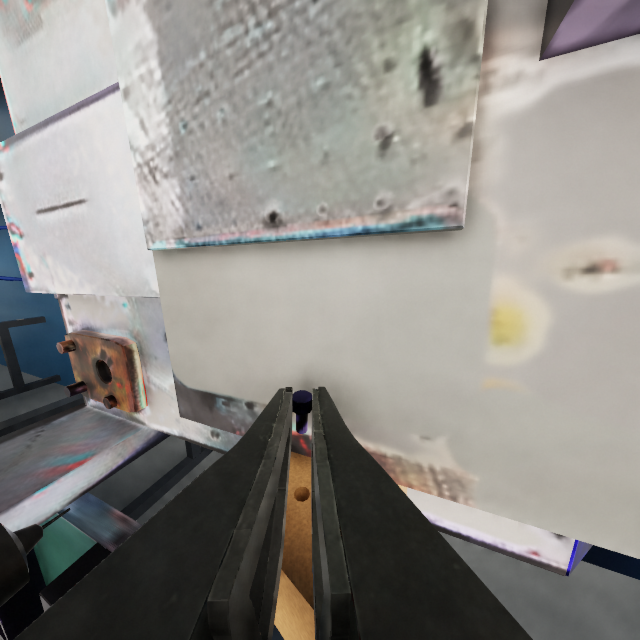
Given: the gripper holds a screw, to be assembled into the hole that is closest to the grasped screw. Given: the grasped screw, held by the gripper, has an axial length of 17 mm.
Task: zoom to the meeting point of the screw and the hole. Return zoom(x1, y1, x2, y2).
zoom(250, 400, 440, 590)
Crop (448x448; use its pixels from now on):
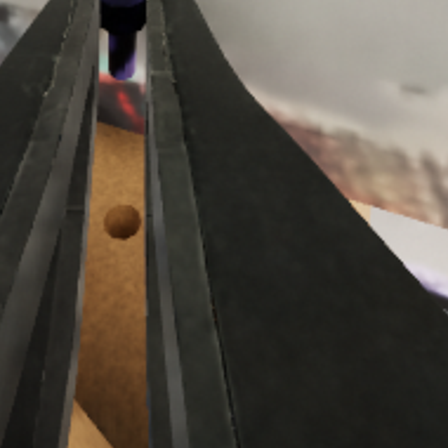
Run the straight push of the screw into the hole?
Not yet. Swing the screw's back end 4.7° farther from the camera, pivoting on its leading end. Shift the screw 4 mm closer to the camera. Then push it straight in.
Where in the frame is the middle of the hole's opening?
[122, 221]
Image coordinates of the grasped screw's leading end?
[122, 72]
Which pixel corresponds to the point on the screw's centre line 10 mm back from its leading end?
[122, 25]
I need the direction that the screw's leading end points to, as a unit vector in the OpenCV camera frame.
[-0.03, 0.95, 0.30]
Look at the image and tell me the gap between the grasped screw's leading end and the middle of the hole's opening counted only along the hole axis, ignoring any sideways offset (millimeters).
28
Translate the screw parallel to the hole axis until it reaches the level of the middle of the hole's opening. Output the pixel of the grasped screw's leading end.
[122, 203]
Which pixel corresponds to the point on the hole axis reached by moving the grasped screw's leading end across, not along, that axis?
[121, 86]
